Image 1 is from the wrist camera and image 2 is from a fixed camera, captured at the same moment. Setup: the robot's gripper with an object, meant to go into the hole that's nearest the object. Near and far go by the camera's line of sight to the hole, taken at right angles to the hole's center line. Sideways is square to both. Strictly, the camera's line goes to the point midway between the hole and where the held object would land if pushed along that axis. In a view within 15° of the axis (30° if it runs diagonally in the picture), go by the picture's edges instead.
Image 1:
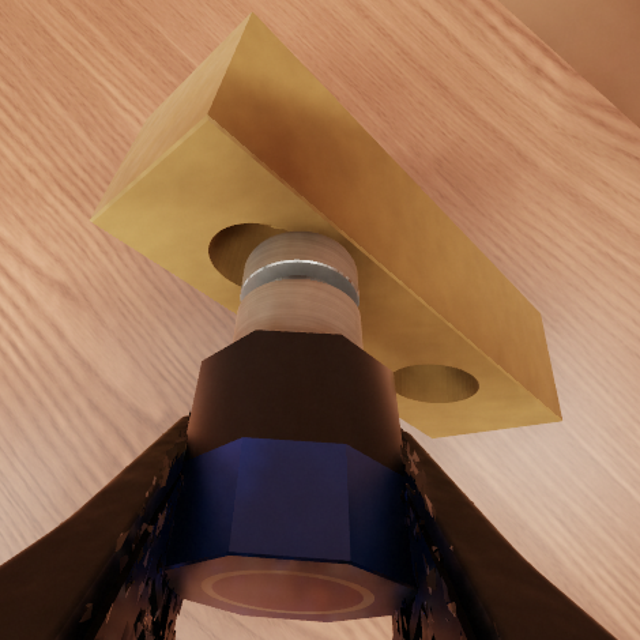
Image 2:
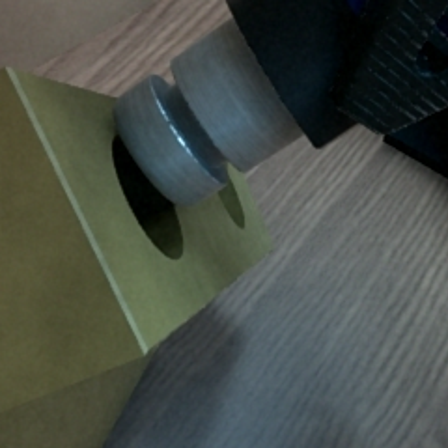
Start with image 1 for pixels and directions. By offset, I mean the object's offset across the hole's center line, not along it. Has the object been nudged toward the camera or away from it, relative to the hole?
Toward it
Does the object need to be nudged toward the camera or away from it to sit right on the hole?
Away from it
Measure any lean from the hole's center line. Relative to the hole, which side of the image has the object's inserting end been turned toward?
Left
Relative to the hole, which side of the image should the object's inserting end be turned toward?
Right
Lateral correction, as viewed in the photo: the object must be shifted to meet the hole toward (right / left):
Left
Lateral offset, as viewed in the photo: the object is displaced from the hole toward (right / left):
Right
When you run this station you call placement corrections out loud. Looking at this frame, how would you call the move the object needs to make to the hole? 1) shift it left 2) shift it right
1
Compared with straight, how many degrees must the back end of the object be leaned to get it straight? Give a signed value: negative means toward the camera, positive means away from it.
+7.9°
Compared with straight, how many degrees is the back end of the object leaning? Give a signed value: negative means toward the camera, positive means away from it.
-7.9°
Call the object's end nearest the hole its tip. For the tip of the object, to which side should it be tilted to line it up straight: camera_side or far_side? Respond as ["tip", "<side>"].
["tip", "camera_side"]
